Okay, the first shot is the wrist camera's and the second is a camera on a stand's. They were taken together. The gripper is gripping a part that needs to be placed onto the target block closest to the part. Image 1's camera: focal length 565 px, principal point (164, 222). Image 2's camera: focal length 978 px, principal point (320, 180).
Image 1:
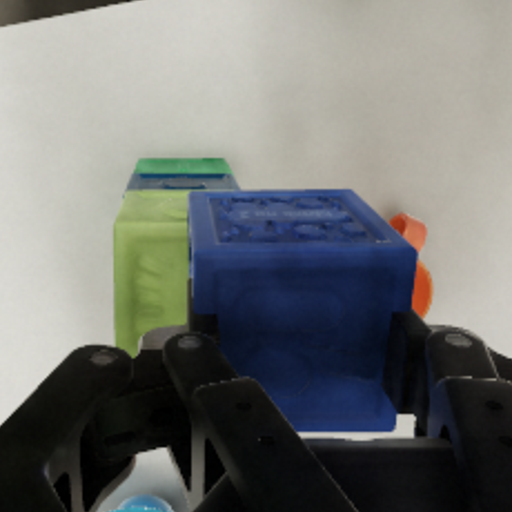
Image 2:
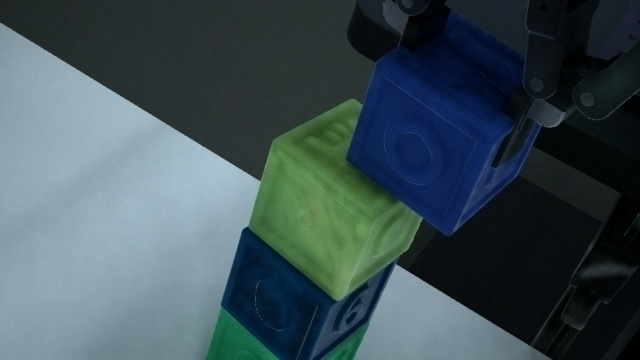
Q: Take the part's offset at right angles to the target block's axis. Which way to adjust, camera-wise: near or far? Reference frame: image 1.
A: Far.
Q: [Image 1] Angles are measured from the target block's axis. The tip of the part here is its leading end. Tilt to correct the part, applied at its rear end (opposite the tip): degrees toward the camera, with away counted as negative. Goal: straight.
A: 4°
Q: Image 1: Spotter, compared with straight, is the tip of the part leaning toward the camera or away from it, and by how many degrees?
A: Toward the camera, 4°
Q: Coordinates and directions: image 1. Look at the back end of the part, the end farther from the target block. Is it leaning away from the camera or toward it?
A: Away
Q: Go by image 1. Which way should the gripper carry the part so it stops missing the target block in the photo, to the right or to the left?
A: It should carry it to the left.
